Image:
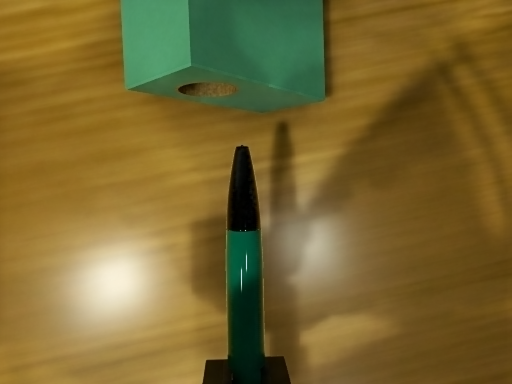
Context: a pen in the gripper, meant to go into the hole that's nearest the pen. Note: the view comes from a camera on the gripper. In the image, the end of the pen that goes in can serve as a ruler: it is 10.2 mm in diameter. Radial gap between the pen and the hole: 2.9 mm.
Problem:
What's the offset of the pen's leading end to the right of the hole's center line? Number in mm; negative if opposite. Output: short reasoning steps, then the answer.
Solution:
Leading end at (242,145), hole at (207,90)
Gap along the axis ≈ 15.9 mm
Pushed straight in, it lands at (239,85)
Its miss has a component of 32.4 px to the right
Scale that way ≈ 3.69 px/mm
Offset = 32.4 / 3.69 = 8.8 mm
Final answer: +8.8
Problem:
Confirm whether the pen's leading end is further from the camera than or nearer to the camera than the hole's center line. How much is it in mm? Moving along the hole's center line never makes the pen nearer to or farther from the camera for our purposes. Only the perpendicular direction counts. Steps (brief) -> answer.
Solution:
Leading end at (242,145), hole at (207,90)
Gap along the axis ≈ 15.9 mm
Pushed straight in, it lands at (239,85)
Its miss has a component of 4.5 px nearer to the camera
Scale that way ≈ 0.94 px/mm
Offset = 4.5 / 0.94 = 4.8 mm
Final answer: 4.8 mm nearer
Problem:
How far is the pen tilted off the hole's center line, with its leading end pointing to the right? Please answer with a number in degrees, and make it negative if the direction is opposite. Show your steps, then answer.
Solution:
Leading end at (242,145)
50 mm back along its center line: (245,328)
If it were straight, that would be at (248,328)
The difference has a component of 3.0 px to the left
At about 3.65 px/mm, that's 3.0 / 3.65 = 0.8 mm
Its tail end leans asin(0.8 / 50) = 1° that way, so its leading end points to the right
Final answer: +1
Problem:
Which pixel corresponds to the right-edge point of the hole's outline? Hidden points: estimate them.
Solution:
(236,89)
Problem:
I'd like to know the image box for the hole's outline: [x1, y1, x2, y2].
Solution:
[178, 82, 236, 96]
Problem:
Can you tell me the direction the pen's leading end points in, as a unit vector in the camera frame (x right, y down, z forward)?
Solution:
[-0.02, -1.00, -0.05]
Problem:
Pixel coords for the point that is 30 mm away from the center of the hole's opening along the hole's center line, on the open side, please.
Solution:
(212,198)
